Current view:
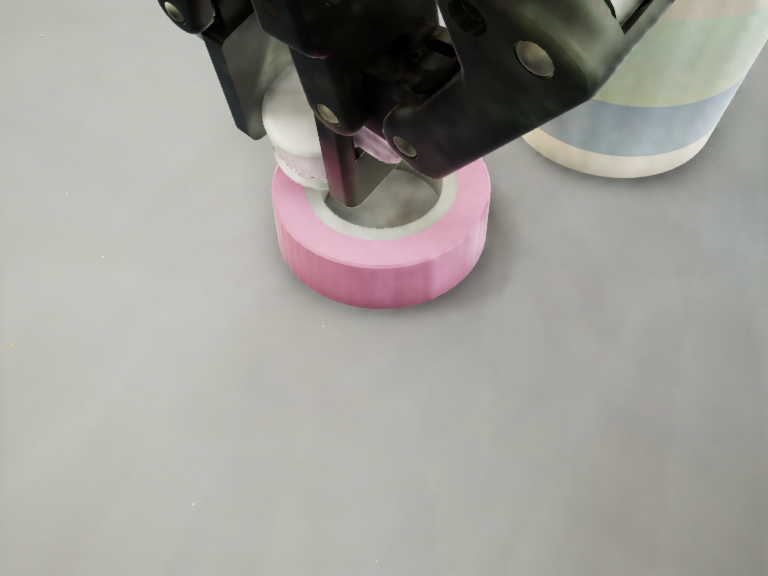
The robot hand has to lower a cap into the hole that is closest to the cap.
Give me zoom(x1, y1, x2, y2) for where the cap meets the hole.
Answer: zoom(130, 0, 530, 400)
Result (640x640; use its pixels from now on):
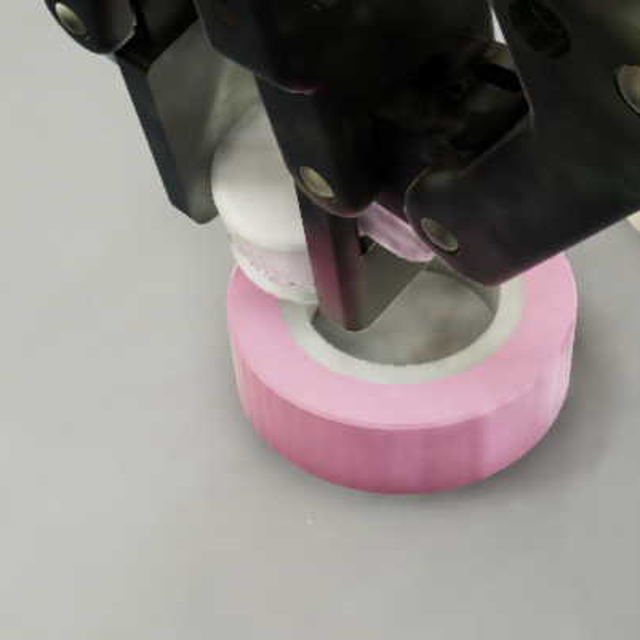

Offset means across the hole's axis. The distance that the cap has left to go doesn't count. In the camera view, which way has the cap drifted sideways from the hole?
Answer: To the left

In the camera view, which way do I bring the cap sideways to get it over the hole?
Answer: To the right

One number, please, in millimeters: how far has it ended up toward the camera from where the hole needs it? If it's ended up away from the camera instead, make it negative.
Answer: -10.2 mm

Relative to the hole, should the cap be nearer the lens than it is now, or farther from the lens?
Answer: Nearer

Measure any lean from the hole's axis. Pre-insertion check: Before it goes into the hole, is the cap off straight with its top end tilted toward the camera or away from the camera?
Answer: Its top end is tilted 19° toward the camera.

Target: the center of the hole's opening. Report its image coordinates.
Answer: (401, 291)

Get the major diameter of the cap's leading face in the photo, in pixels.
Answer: 184

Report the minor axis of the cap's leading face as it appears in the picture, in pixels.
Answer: 162

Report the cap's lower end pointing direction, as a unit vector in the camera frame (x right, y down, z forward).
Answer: [0.12, 0.31, 0.94]

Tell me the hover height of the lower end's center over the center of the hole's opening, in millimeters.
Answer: 5.2

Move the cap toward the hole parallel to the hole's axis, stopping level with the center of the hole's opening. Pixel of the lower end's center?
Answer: (321, 246)
